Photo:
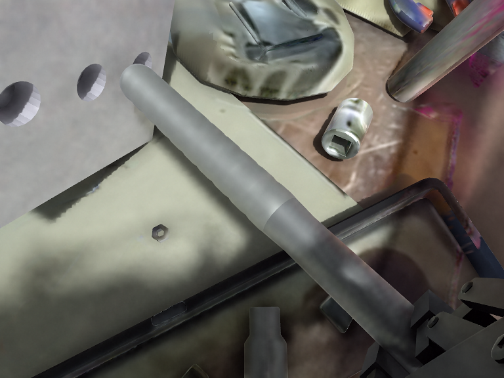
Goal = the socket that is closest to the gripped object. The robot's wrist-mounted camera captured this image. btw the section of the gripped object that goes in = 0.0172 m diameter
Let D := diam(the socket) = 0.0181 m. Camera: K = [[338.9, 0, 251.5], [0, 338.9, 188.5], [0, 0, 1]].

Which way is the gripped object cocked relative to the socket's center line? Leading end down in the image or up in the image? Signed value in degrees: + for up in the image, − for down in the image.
+13
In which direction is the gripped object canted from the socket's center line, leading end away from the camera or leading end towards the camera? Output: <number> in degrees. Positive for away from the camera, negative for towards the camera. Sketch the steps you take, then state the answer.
If it were straight, the gripped object would be seen about 58° from end-on
It's seen about 41° from end-on
Its rear end leans 58 - 41 = 17° towards the camera, so its leading end points away from the camera
So: +17
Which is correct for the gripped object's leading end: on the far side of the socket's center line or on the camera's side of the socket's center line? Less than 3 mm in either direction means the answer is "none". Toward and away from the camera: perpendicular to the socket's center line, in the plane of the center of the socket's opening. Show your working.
Leading end at [133, 78], socket at [92, 83]
Gap along the axis ≈ 15.6 mm
Pushed straight in, it lands at [106, 64]
Its miss has a component of 5.5 px away from the camera
Scale that way ≈ 1.45 px/mm
Offset = 5.5 / 1.45 = 3.8 mm
So: Far side
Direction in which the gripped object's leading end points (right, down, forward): [-0.67, -0.63, 0.39]
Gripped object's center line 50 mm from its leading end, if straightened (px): [227, 125]
